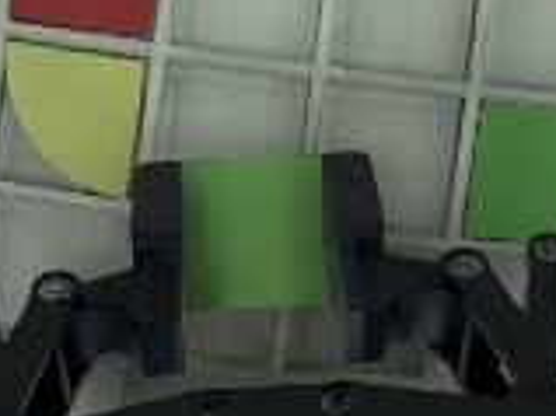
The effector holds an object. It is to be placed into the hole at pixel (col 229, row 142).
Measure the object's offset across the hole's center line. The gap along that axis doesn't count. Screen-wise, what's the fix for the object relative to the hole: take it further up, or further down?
Take it further up on the screen.

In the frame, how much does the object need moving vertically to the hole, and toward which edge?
14 mm, toward the top edge

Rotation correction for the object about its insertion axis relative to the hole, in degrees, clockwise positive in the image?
+11

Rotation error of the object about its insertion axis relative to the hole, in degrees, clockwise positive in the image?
-11

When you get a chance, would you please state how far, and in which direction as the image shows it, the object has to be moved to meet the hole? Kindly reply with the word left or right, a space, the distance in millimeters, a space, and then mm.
left 3 mm
